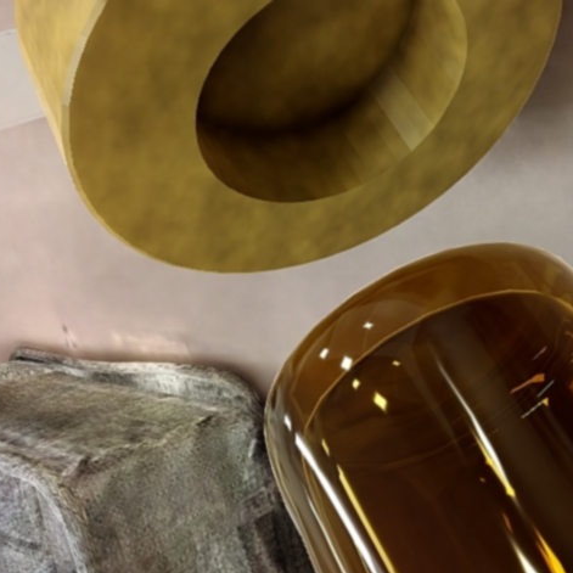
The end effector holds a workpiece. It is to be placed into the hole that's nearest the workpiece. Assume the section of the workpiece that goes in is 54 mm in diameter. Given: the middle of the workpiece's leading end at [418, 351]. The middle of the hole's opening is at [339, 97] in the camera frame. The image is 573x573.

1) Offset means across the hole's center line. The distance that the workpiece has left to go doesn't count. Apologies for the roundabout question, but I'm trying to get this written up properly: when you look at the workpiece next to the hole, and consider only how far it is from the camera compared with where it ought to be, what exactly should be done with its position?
Move it farther from the camera
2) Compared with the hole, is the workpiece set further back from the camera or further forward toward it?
Further forward
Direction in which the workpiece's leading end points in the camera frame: [-0.43, -0.72, 0.54]
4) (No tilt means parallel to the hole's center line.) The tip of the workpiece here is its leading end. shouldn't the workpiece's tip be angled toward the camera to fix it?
yes
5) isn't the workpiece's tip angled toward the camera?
no
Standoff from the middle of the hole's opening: 54.2 mm
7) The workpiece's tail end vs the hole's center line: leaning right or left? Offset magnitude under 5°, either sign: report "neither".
neither
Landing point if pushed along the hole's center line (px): [277, 117]
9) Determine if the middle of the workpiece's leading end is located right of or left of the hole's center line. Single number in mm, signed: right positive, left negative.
-11.4
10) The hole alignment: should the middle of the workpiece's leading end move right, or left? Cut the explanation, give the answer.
Right
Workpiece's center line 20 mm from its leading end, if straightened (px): [484, 463]
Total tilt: 5°
